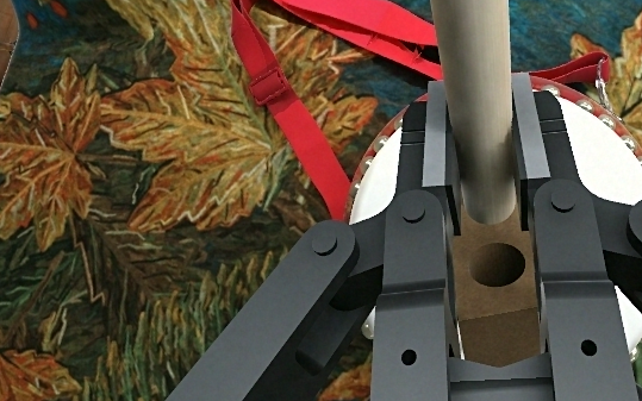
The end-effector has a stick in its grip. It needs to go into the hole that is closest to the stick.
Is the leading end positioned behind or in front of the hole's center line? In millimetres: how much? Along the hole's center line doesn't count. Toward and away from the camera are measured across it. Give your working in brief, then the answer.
Leading end at (489, 205), hole at (496, 263)
Gap along the axis ≈ 24.6 mm
Pushed straight in, it lands at (497, 265)
Its miss has a component of 2.0 px toward the viewer
Scale that way ≈ 2.38 px/mm
Offset = 2.0 / 2.38 = 0.8 mm
So: In front, 0.8 mm

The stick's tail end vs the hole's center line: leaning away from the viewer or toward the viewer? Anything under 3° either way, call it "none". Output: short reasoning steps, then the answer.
If it were straight, the stick would be seen about 50° from end-on
It's seen about 37° from end-on
Its tail end leans 50 - 37 = 13° toward the viewer, so its leading end points away from the viewer
So: Toward

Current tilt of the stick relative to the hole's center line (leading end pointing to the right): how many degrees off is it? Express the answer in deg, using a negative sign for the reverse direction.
-1
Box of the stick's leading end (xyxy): [464, 185, 515, 227]
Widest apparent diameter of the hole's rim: 58 px
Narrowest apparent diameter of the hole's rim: 44 px
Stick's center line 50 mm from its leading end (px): (476, 74)
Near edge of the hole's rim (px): (499, 286)
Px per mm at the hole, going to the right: 3.1
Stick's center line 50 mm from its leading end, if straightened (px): (471, 50)
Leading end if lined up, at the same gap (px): (489, 203)
